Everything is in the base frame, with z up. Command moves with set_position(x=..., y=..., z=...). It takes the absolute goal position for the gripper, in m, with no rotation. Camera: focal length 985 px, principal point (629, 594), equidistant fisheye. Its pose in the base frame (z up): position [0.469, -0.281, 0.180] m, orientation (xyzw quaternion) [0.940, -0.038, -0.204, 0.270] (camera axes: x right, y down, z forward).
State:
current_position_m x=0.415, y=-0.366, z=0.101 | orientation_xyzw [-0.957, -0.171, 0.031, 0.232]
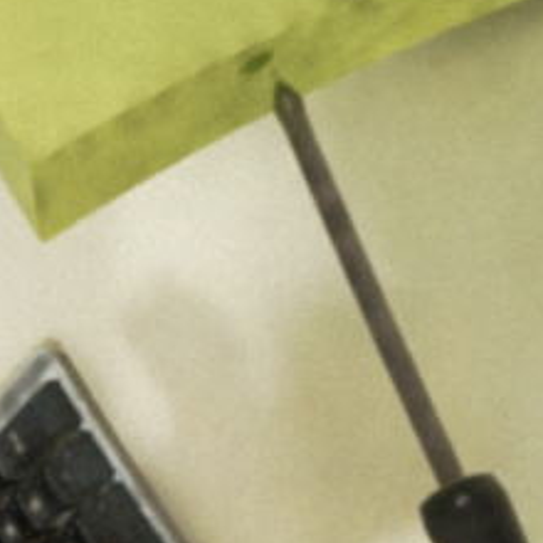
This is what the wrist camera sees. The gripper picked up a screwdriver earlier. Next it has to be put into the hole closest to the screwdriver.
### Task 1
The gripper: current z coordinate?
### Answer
0.101

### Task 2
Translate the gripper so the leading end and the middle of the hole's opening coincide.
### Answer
set_position(x=0.413, y=-0.365, z=0.102)
